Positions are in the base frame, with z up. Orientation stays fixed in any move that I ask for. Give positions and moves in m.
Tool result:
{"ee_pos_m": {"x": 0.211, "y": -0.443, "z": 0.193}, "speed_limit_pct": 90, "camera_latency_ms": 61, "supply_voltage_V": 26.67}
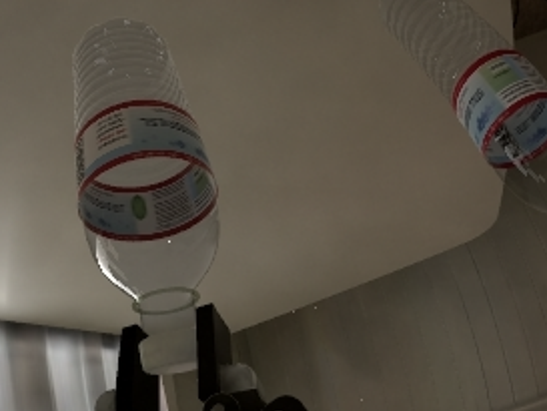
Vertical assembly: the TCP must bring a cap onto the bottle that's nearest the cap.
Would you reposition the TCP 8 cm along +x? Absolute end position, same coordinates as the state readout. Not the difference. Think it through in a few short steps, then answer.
Now at {"x": 0.211, "y": -0.443, "z": 0.193}
Move by {"x": 0.080, "y": 0.000, "z": 0.000}
x: 0.211 + 0.080 = 0.291
y: -0.443 + 0.000 = -0.443
z: 0.193 + 0.000 = 0.193
Final answer: {"x": 0.291, "y": -0.443, "z": 0.193}
